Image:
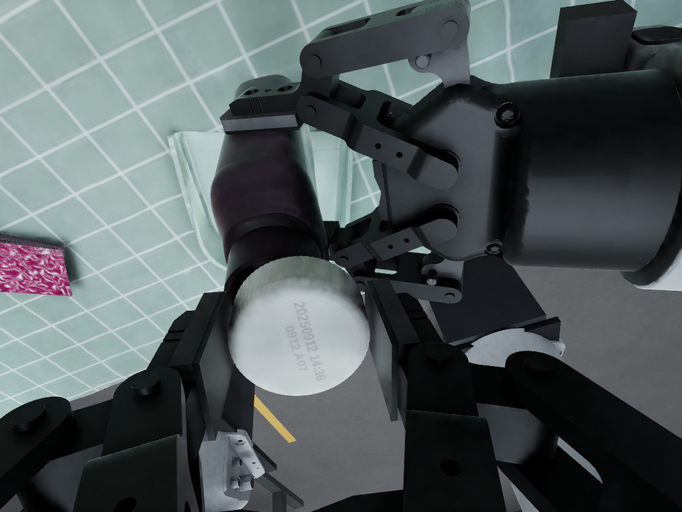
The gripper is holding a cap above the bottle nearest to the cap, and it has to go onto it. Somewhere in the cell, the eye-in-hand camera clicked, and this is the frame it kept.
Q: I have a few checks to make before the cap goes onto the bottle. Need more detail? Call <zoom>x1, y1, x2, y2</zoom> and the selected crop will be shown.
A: <zoom>160, 150, 410, 400</zoom>
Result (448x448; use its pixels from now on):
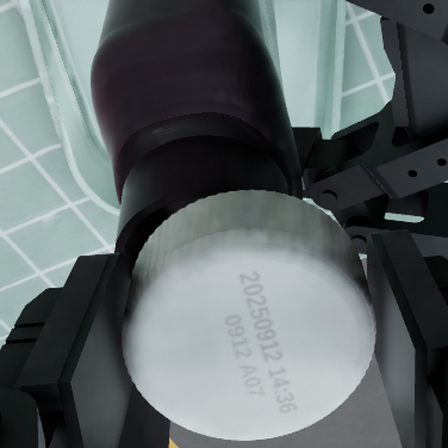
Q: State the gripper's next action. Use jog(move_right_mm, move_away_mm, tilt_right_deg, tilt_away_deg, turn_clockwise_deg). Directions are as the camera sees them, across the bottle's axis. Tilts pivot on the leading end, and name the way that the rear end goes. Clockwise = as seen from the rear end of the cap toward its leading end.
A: jog(-7.9, 4.1, 1, 13, 0)
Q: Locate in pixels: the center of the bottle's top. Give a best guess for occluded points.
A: [206, 260]
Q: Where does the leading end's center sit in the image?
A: [250, 293]
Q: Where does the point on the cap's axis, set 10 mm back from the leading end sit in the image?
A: [251, 327]
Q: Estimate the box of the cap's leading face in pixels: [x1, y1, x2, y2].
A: [131, 188, 364, 383]
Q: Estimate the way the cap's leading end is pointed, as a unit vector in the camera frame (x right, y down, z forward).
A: [-0.11, -0.44, 0.89]
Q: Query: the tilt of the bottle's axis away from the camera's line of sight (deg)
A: 44
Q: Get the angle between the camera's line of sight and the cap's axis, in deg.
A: 34
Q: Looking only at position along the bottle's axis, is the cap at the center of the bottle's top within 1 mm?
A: No
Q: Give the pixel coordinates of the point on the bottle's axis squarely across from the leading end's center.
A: [206, 310]
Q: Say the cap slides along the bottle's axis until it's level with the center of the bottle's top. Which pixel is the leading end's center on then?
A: [247, 243]
